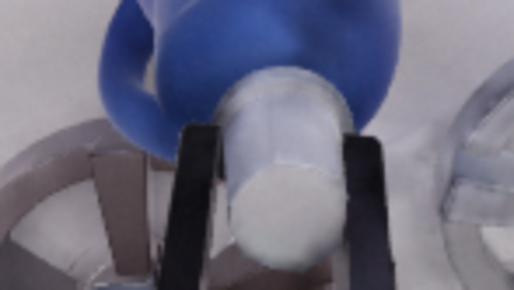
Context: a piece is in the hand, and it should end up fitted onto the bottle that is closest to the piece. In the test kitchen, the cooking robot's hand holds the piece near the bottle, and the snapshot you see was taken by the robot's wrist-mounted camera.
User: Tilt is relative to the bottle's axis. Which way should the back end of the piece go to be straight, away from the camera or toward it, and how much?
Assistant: Away from the camera, 6 degrees.

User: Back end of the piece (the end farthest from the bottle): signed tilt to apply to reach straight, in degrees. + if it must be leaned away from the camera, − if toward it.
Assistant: 6°

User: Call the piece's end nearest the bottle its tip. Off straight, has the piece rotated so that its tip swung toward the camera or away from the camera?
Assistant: Away from the camera
